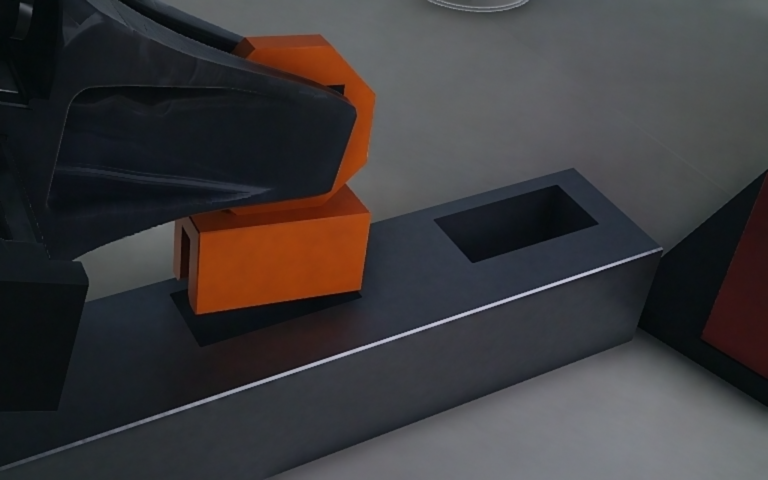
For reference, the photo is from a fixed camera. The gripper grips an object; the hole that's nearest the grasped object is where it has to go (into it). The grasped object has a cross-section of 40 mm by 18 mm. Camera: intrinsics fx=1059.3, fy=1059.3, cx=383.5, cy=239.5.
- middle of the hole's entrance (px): [267, 295]
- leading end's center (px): [267, 281]
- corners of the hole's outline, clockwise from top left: [169, 293], [326, 249], [362, 297], [200, 347]
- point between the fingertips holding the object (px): [323, 131]
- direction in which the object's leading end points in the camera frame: [-0.13, 0.85, 0.51]
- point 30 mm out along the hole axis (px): [270, 194]
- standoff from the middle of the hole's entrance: 4.6 mm
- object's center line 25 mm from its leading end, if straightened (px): [270, 196]
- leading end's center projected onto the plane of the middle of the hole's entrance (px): [266, 295]
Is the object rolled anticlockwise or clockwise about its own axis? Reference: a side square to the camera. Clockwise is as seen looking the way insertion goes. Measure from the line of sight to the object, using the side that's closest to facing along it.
anticlockwise
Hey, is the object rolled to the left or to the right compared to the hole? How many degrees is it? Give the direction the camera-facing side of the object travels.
5.3° left
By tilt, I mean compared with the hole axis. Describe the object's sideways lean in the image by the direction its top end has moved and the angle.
Right, 2.3°
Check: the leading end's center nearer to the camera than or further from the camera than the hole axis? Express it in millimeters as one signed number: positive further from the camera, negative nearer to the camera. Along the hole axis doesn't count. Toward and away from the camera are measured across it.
0.0
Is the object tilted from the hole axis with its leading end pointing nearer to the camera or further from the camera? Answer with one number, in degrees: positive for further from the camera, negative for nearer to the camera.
-8.6
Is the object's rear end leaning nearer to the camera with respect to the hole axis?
no
